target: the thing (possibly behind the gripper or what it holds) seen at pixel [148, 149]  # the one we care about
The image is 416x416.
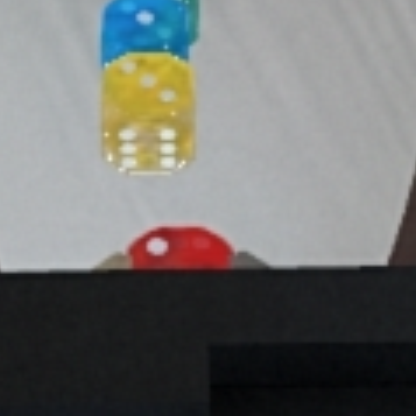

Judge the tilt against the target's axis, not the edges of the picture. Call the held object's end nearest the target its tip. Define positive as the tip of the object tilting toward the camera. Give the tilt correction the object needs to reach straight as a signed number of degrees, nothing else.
4
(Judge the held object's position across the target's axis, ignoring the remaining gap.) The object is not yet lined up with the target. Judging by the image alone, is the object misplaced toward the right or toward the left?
Toward the right
